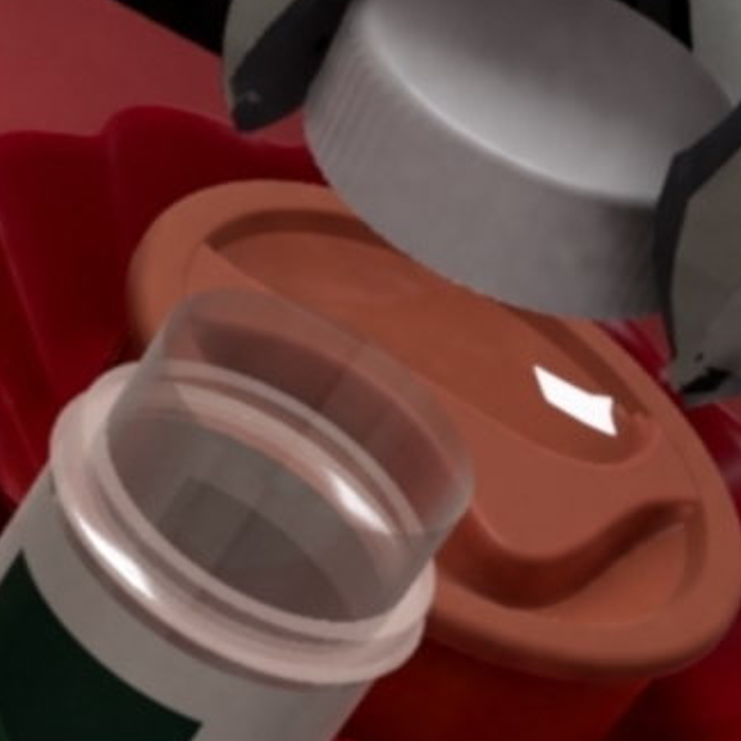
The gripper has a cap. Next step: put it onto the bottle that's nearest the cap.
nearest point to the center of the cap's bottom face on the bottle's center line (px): [483, 166]

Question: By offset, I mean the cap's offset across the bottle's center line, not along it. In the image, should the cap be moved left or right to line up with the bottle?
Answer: Left

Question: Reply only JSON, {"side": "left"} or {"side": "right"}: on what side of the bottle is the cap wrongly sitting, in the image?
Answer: {"side": "right"}
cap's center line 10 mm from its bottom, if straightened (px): [559, 106]

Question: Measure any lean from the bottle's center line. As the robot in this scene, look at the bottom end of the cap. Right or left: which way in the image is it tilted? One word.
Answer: right
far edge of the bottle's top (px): [319, 411]

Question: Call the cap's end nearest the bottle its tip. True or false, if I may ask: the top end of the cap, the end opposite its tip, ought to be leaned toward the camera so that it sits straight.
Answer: False

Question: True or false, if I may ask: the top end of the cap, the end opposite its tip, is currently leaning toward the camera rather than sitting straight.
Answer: True
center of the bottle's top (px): [261, 496]
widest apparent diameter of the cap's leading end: 434 px
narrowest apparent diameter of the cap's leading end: 212 px
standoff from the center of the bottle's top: 44.2 mm
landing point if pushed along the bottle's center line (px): [282, 515]
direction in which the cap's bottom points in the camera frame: [-0.37, 0.76, 0.54]

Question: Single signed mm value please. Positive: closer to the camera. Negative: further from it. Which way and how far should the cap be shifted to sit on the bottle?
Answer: -0.9

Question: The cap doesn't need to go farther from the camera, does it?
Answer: Yes, it does.
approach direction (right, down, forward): [-0.50, 0.72, 0.49]
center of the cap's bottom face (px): [505, 186]
